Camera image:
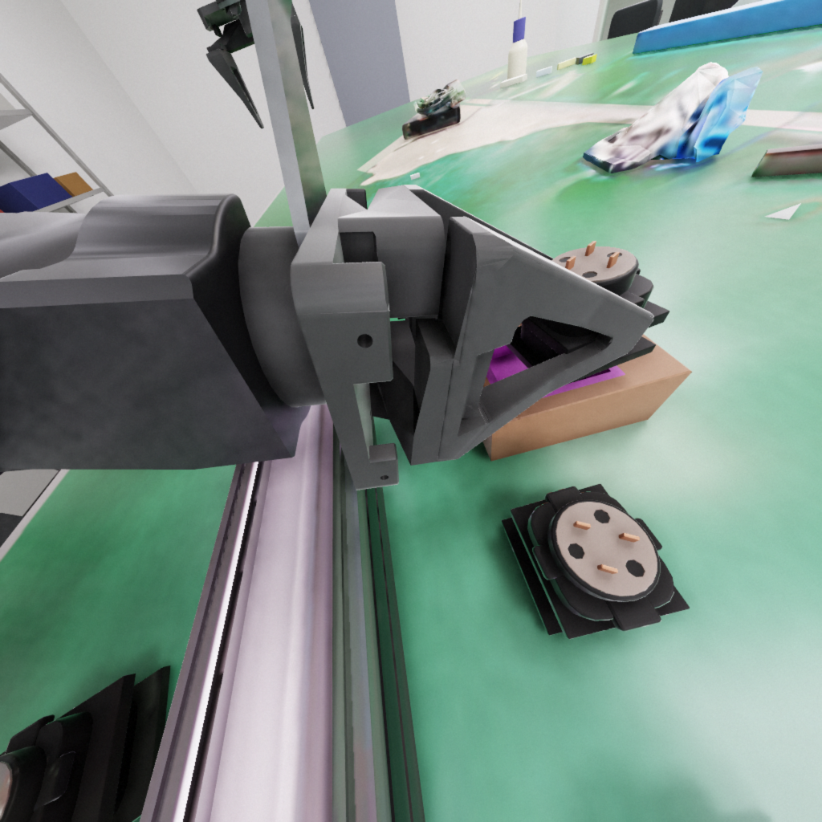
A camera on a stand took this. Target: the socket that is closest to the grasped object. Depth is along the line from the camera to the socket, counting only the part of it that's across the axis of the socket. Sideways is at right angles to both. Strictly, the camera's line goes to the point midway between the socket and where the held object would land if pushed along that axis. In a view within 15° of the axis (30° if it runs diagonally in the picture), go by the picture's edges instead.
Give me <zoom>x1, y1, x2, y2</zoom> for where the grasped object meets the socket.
<zoom>422, 80, 822, 480</zoom>
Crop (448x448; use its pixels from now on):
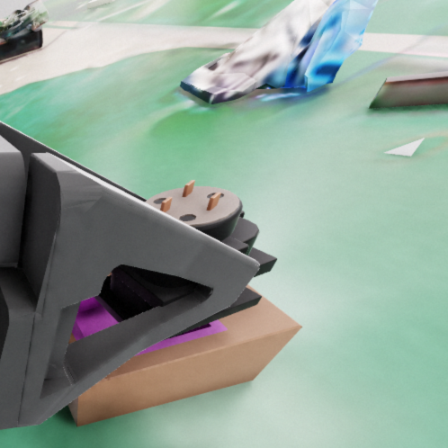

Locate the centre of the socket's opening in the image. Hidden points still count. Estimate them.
(127, 309)

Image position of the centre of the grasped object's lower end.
(162, 297)

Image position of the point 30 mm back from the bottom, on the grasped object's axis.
(182, 222)

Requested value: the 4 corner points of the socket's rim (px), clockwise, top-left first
(61, 295), (153, 267), (211, 326), (96, 359)

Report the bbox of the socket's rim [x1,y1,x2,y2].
[61, 267, 211, 359]

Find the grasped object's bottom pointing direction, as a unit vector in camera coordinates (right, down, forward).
[0.24, 0.62, 0.75]

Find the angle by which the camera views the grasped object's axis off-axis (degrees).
52°

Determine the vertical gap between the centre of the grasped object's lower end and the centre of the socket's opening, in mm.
9.4 mm

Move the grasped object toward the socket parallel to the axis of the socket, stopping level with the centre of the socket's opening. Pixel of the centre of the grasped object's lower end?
(156, 313)

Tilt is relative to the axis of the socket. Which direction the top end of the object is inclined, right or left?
It is inclined to the left.

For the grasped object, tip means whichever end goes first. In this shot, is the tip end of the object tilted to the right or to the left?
It's tilted to the right.

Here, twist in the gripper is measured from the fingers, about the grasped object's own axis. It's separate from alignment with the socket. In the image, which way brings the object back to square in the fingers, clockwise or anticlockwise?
clockwise

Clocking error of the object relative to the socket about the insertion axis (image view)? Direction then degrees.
CCW 6 deg

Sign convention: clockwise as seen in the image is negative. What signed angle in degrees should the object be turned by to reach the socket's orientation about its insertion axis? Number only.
-6

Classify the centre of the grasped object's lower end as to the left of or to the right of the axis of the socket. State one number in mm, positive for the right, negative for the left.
11.7

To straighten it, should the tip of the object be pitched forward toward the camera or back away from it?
The tip should be pitched back away from the camera.

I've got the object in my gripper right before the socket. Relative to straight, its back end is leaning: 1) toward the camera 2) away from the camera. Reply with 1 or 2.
2
